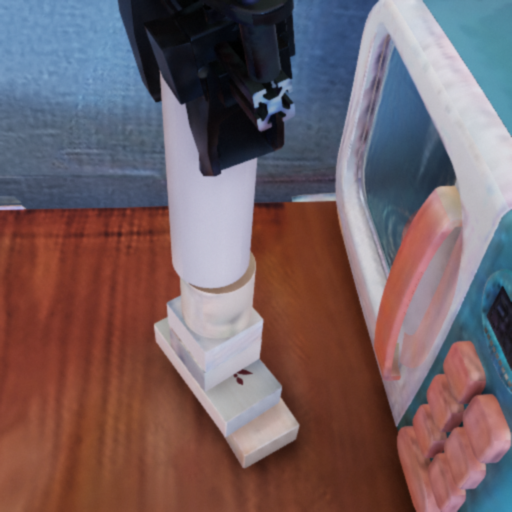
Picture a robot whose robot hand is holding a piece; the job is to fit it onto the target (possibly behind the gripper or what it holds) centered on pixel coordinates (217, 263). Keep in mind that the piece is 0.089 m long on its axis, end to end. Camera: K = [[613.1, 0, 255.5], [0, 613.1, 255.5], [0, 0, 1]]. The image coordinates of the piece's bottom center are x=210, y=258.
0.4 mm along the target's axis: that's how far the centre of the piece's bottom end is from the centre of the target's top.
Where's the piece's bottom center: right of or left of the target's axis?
left
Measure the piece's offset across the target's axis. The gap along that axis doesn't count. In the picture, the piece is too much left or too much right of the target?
Too much left
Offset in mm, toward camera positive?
-2 mm
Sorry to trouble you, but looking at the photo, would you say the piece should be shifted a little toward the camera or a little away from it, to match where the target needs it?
toward
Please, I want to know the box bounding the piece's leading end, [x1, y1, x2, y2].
[172, 231, 249, 288]
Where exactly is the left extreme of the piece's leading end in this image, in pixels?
x=172, y=258
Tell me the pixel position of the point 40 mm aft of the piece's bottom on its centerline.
x=211, y=180
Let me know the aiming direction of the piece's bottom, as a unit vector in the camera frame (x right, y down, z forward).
[-0.06, 0.67, 0.74]
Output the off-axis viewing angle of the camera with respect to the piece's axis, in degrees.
42°
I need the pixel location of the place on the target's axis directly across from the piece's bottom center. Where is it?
x=217, y=263
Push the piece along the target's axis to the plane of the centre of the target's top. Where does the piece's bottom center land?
x=210, y=259
